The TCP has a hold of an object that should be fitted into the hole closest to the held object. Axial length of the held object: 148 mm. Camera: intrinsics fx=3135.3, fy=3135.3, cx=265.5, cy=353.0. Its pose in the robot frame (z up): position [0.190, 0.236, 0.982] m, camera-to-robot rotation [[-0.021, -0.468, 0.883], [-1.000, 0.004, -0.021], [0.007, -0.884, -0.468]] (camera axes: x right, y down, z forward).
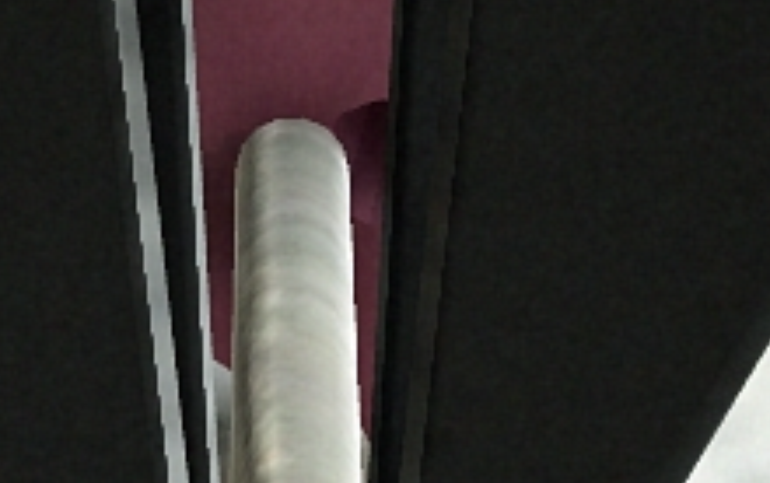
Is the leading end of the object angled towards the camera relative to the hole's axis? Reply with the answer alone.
yes

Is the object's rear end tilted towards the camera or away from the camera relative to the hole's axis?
away

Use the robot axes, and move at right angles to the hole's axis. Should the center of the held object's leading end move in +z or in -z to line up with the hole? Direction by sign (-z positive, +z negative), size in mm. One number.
0

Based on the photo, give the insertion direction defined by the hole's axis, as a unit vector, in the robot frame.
[0.99, -0.15, 0.00]

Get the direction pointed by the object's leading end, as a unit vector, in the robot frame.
[1.00, -0.05, 0.07]

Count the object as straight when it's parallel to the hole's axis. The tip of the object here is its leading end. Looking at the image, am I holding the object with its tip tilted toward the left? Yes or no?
Yes

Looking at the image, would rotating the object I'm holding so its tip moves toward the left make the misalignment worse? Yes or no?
Yes

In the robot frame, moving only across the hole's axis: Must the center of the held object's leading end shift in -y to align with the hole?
yes
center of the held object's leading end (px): (292, 158)
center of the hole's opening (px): (389, 163)
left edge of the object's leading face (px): (238, 146)
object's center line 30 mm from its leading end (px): (279, 395)
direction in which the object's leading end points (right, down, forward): [0.03, -0.53, 0.85]

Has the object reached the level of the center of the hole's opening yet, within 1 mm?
yes
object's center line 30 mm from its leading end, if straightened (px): (229, 363)
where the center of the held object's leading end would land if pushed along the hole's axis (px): (293, 154)
